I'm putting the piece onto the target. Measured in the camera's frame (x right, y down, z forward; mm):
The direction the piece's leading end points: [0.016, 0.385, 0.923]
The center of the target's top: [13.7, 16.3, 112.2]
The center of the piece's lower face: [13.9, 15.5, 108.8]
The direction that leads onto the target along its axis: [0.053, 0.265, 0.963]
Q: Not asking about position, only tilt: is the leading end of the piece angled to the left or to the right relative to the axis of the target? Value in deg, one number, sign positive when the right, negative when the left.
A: -2
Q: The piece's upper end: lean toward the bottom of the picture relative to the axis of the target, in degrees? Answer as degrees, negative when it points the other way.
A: -7
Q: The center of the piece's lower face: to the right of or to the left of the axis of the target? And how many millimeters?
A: 0.4 mm right
